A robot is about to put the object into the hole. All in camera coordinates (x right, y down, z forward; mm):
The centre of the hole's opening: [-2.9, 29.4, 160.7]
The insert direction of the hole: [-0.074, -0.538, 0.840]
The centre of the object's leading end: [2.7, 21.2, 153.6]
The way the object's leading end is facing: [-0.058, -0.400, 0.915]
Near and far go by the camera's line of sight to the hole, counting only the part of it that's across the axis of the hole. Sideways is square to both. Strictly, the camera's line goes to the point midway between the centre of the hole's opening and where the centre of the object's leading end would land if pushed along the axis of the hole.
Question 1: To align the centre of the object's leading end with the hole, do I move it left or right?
Left
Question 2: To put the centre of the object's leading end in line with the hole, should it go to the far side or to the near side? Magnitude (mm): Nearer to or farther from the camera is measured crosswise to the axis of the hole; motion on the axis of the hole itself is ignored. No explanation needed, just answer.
Far side, 10.2 mm
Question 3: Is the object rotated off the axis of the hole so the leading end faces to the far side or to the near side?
Far side
